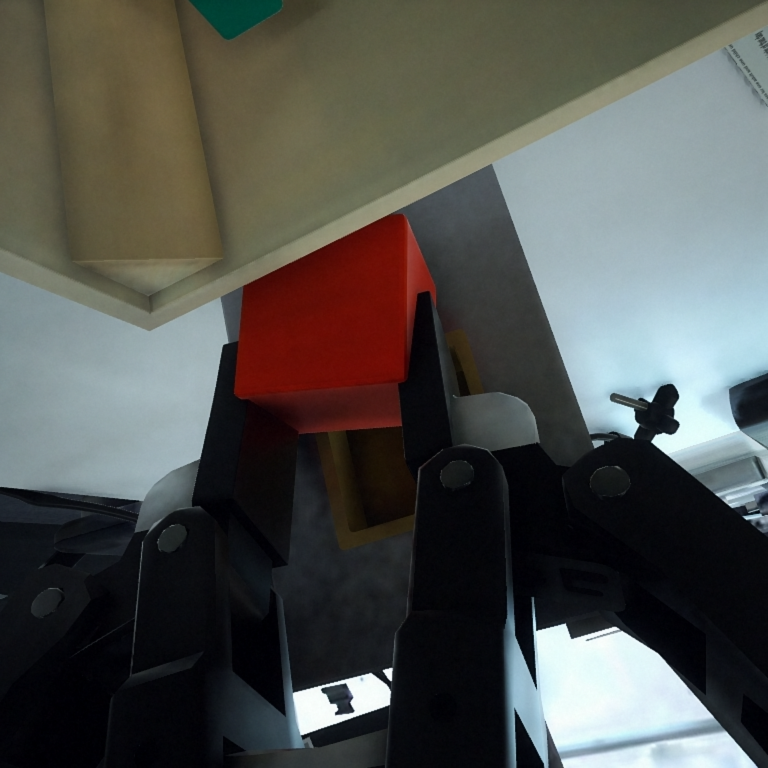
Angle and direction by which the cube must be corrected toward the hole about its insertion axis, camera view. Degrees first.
14° counterclockwise
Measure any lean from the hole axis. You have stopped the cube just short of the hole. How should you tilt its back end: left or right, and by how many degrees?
Right, 2°
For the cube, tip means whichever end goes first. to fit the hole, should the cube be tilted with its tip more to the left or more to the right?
left
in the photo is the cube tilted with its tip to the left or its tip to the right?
right
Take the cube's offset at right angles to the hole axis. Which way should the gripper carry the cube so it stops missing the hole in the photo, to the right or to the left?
It should carry it to the right.
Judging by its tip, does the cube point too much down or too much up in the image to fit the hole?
down
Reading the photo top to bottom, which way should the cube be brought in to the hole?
Toward the bottom
